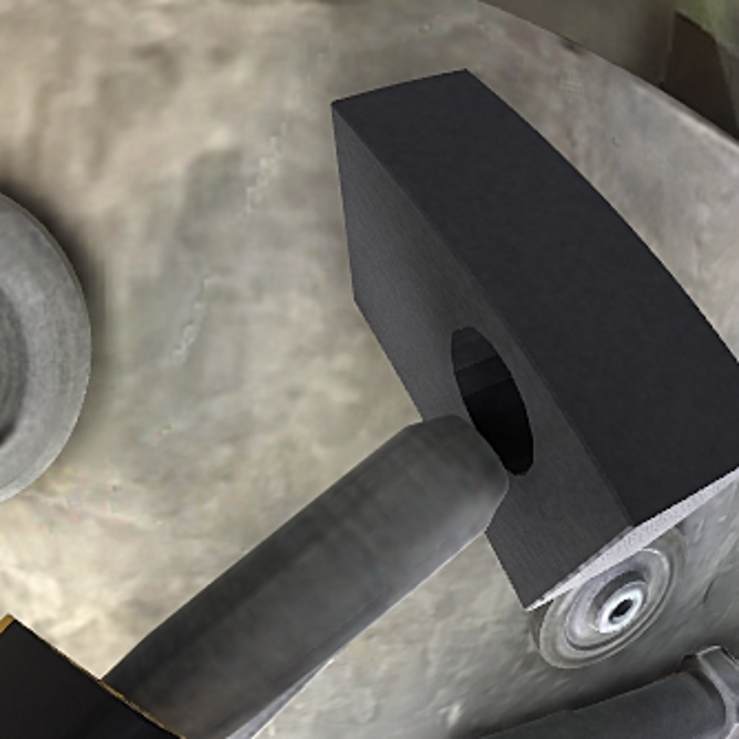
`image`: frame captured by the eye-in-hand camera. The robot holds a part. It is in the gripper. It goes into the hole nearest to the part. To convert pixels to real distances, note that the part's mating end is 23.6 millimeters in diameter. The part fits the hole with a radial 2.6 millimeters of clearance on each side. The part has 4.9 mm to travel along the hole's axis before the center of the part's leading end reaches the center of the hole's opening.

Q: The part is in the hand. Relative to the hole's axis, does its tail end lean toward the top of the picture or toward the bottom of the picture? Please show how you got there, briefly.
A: Leading end at [475, 451]
50 mm back along its center line: [262, 627]
If it were straight, that would be at [224, 564]
The difference has a component of 72.7 px toward the bottom of the picture
At about 5.59 px/mm, that's 72.7 / 5.59 = 13.0 mm
Its tail end leans asin(13.0 / 50) = 15° that way, so its leading end points toward the top of the picture
Final answer: down
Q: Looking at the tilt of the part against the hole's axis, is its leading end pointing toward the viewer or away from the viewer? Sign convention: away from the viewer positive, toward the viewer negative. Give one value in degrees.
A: 1
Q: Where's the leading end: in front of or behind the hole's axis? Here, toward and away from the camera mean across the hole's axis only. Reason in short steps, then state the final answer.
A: Leading end at [475, 451], hole at [489, 401]
Gap along the axis ≈ 4.9 mm
Pushed straight in, it lands at [498, 441]
Its miss has a component of 7.9 px away from the viewer
Scale that way ≈ 1.82 px/mm
Offset = 7.9 / 1.82 = 4.3 mm
Final answer: behind
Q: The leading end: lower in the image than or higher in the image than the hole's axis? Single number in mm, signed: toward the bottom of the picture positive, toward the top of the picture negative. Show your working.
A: Leading end at [475, 451], hole at [489, 401]
Gap along the axis ≈ 4.9 mm
Pushed straight in, it lands at [498, 441]
Its miss has a component of 40.8 px toward the bottom of the picture
Scale that way ≈ 5.49 px/mm
Offset = 40.8 / 5.49 = 7.4 mm
Final answer: 7.4
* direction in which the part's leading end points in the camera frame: [0.77, -0.63, 0.08]
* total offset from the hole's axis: 8.6 mm
